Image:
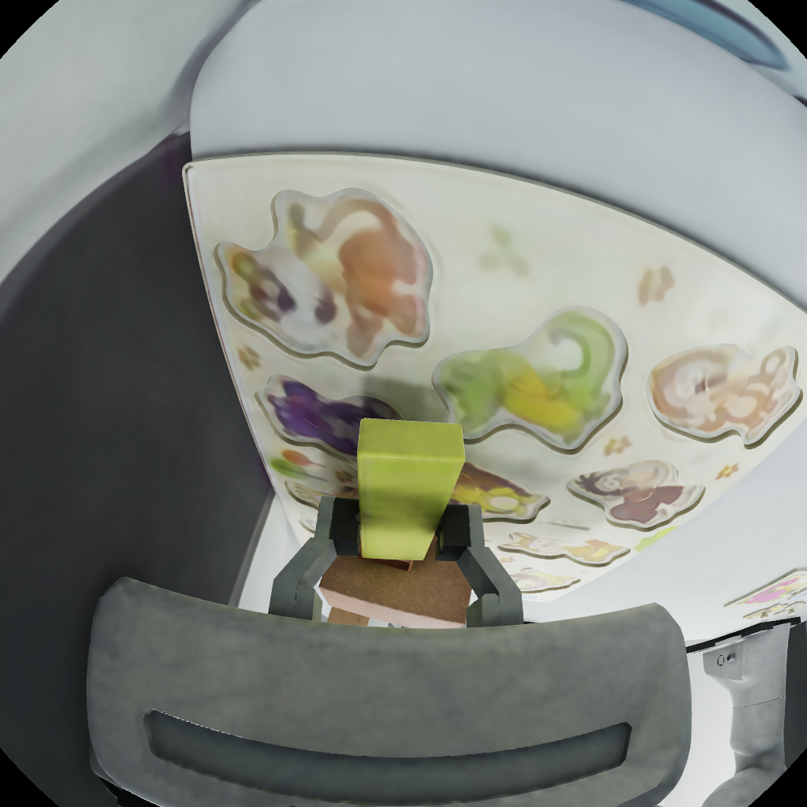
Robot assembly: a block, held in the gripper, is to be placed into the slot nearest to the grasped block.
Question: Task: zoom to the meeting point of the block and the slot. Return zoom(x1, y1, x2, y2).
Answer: zoom(250, 420, 430, 600)
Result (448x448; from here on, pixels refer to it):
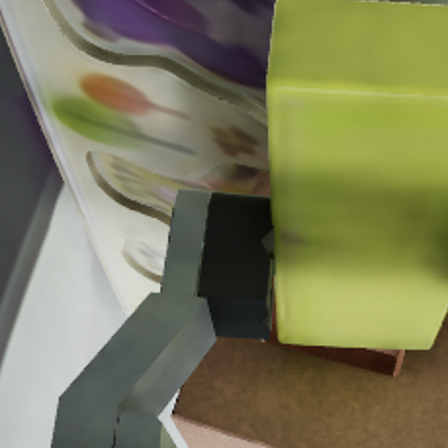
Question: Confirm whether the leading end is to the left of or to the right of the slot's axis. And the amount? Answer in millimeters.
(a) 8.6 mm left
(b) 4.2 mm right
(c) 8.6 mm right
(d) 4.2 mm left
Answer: b
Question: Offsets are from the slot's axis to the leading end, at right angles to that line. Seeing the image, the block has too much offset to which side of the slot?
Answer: The right
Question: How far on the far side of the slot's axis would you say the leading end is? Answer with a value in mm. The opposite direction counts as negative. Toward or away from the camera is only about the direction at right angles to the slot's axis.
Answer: 1.6
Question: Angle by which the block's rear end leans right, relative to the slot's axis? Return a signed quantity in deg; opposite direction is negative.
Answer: 0
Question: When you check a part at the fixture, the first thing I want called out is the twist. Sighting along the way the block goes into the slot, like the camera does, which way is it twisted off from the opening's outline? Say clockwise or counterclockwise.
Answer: counterclockwise
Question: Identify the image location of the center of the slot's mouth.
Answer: [331, 326]
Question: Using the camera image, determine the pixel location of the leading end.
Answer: [355, 317]
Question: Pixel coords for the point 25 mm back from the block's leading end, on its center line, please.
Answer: [364, 268]
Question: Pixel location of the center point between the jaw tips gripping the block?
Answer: [373, 212]
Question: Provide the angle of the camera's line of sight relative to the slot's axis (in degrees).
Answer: 18 degrees
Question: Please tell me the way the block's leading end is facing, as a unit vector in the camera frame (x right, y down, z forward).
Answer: [-0.08, 0.67, 0.74]
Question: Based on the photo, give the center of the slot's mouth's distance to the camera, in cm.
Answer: 18.2 cm
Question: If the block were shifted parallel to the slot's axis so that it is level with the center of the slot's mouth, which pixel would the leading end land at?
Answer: [354, 322]
